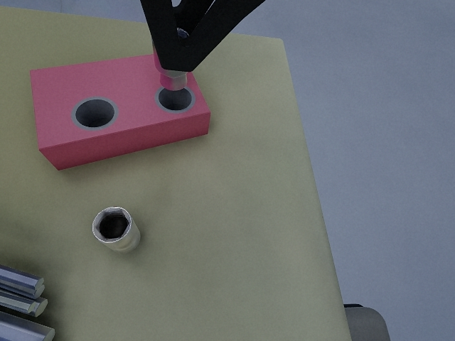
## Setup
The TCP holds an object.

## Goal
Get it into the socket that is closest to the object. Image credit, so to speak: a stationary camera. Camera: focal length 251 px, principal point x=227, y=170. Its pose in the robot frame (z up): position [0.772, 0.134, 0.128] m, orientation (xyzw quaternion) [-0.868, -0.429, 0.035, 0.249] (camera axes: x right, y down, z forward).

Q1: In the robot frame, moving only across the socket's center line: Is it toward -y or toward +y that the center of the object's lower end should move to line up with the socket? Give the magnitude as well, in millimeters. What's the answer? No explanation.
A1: -y, 1.7 mm
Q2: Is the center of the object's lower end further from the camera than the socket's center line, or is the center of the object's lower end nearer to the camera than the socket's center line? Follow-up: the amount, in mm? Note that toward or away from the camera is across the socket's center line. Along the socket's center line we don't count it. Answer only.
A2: Further, 4.0 mm
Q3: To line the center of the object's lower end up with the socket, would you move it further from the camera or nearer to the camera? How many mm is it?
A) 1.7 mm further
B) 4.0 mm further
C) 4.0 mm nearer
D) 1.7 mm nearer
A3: C
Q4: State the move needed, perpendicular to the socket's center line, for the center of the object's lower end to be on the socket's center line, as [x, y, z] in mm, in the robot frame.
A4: [3.7, -1.7, 0.0]
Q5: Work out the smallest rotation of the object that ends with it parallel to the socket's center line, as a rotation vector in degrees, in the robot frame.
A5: [0, 0, 0]
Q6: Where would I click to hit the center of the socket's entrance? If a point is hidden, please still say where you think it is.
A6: x=175, y=97
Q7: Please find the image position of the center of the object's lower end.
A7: x=173, y=80
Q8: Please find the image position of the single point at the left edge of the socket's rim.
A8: x=158, y=97
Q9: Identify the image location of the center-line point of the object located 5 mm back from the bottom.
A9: x=173, y=73
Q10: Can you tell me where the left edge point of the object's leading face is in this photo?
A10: x=159, y=80
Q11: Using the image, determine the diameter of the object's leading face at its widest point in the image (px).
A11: 28 px
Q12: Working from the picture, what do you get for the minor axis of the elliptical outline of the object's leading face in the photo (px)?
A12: 19 px
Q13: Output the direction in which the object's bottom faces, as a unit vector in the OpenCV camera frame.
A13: [-0.15, 0.46, 0.87]
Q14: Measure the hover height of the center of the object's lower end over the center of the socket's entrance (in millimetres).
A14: 8.3 mm
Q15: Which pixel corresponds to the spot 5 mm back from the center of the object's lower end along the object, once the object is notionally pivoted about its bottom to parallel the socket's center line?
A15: x=173, y=73
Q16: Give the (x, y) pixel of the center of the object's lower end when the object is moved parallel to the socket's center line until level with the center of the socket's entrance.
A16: x=174, y=92
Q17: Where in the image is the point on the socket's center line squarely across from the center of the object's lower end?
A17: x=174, y=86
